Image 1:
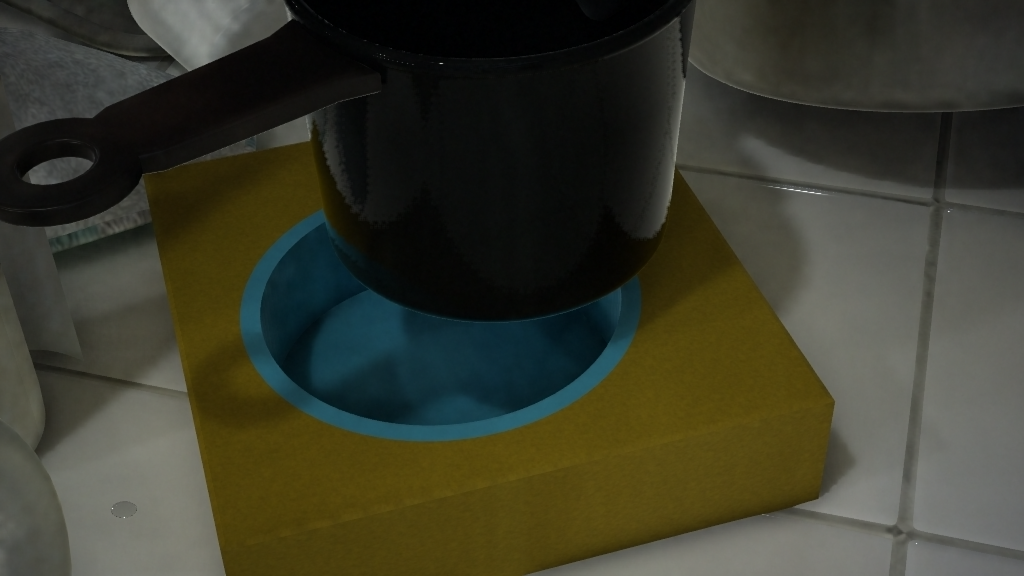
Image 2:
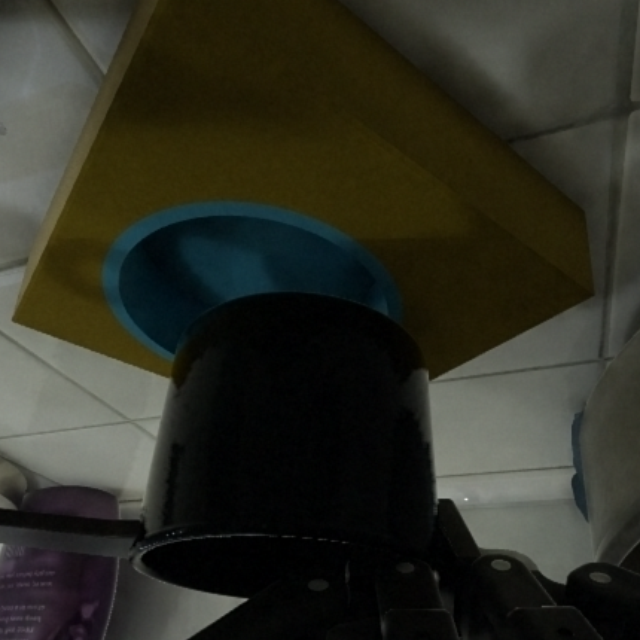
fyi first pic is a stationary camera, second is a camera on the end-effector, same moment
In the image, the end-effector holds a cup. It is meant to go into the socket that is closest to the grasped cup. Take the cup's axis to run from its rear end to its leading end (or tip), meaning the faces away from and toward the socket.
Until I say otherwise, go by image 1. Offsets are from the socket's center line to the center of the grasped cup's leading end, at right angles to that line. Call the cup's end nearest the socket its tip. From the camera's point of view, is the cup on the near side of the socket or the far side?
The far side.
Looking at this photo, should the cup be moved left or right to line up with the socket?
It should be moved left.
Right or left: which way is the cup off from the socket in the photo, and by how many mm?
Right, 13 mm
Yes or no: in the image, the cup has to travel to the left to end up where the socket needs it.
Yes
